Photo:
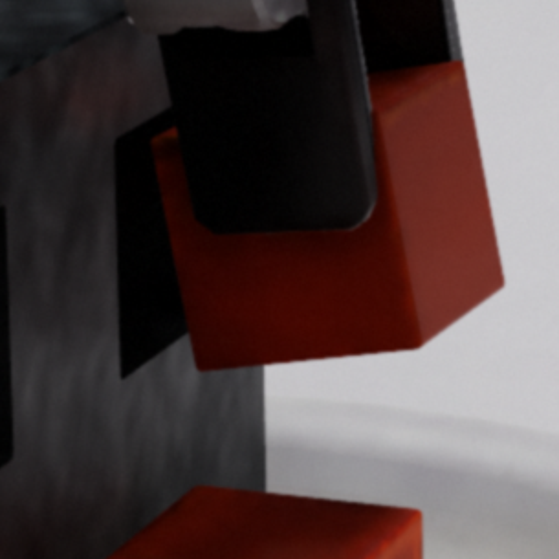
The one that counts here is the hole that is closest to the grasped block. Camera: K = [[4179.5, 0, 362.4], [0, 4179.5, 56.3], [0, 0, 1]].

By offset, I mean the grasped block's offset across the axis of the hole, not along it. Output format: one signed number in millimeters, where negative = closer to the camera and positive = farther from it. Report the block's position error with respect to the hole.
-2.3
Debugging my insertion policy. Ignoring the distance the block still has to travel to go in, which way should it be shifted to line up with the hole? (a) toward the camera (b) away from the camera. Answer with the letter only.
b
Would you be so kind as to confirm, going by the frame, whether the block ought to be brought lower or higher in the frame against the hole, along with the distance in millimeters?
Lower, 0.8 mm
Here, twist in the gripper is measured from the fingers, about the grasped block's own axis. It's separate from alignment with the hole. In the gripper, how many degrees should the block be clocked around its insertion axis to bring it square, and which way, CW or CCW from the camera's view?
9.5° CCW
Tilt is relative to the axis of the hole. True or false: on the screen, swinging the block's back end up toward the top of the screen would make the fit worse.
True
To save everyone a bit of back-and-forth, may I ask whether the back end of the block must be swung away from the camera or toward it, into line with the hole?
Away
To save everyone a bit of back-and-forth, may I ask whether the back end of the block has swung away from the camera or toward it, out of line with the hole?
Toward
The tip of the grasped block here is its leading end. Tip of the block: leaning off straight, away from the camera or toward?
Away
